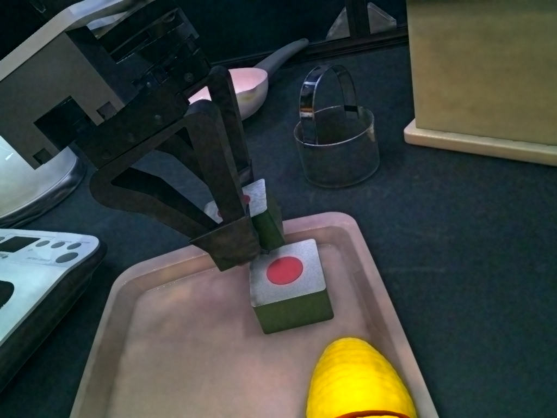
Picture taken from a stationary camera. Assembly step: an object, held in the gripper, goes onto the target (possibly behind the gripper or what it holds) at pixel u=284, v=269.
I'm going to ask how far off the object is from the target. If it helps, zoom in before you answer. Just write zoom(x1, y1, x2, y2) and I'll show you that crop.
zoom(120, 180, 330, 390)
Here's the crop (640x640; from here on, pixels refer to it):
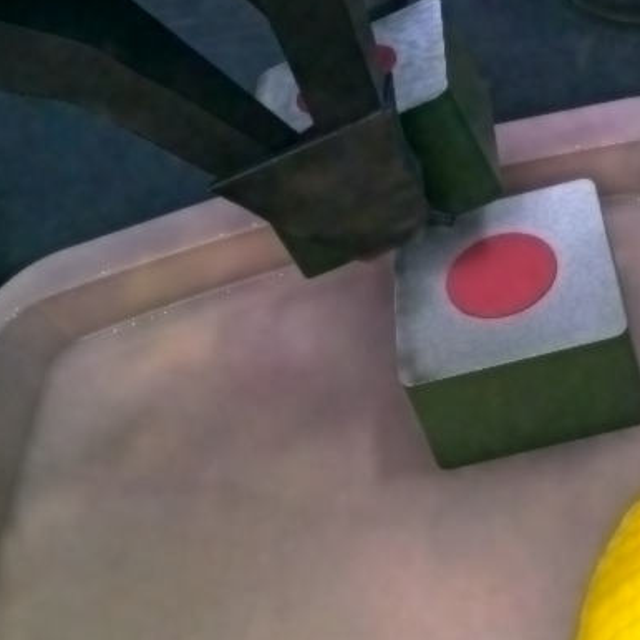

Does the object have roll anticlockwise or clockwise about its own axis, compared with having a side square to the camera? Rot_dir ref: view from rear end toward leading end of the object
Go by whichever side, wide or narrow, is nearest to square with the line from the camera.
Clockwise

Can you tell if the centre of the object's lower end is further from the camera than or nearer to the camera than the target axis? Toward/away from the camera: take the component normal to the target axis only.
Further

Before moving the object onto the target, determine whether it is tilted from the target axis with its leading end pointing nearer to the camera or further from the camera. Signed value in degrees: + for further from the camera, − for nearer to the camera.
-9

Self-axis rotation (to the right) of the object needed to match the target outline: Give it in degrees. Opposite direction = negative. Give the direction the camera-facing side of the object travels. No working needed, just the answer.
-2

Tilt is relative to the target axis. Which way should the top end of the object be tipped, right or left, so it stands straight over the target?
It should be tipped right.

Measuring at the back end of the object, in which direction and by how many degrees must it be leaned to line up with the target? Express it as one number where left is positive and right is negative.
-8°
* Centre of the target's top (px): [500, 272]
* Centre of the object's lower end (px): [403, 182]
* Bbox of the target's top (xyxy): [390, 172, 629, 386]
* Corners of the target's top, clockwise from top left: [390, 223], [593, 172], [629, 330], [395, 386]
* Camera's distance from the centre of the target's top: 21.4 cm
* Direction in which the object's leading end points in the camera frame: [0.42, 0.79, 0.44]
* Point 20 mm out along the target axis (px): [468, 181]
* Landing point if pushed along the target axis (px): [413, 207]
